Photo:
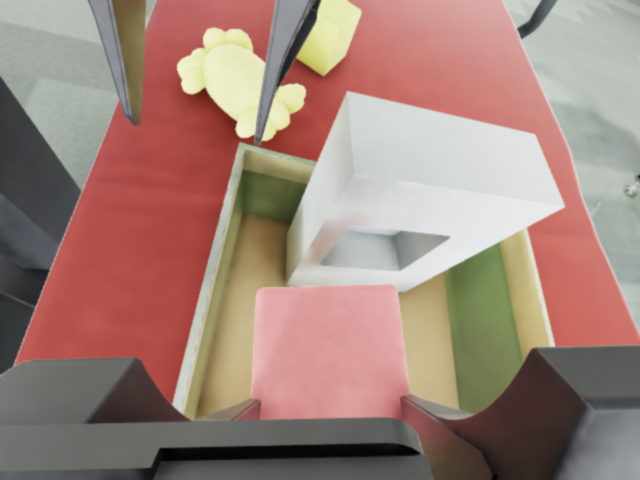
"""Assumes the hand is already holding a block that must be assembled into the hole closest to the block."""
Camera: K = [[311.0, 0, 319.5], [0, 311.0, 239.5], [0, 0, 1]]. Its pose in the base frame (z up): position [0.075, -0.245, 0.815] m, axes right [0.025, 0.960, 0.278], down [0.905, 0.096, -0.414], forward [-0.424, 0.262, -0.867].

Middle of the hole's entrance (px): (379, 252)
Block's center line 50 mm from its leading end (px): (329, 405)
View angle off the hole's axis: 68°
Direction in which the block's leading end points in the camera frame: [-0.03, -0.93, 0.37]
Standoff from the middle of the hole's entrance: 3.45 cm
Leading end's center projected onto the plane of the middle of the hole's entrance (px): (324, 238)
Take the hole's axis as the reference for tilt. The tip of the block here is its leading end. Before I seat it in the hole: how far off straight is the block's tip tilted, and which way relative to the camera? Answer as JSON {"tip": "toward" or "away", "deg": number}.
{"tip": "toward", "deg": 3}
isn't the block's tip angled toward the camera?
yes
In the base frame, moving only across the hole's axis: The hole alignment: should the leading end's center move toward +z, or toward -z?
-z
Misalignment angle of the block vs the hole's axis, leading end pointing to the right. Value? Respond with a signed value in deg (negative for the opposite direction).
0
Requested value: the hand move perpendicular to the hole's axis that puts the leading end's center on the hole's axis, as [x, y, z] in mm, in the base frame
[0.0, 40.3, -11.7]
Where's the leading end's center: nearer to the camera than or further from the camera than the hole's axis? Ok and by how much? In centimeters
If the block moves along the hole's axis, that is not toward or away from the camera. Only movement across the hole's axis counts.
Nearer, 2.68 cm
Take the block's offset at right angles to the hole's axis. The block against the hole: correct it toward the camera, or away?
away
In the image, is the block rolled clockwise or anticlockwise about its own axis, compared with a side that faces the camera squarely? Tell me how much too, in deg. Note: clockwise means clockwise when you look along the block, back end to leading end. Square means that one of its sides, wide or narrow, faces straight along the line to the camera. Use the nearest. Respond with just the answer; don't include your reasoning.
Clockwise, 1°
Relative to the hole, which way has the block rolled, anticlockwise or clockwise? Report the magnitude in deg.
Anticlockwise, 17°
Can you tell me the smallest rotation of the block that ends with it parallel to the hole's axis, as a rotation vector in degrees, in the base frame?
[0, -3, -1]
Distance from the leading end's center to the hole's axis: 4.19 cm
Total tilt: 3°
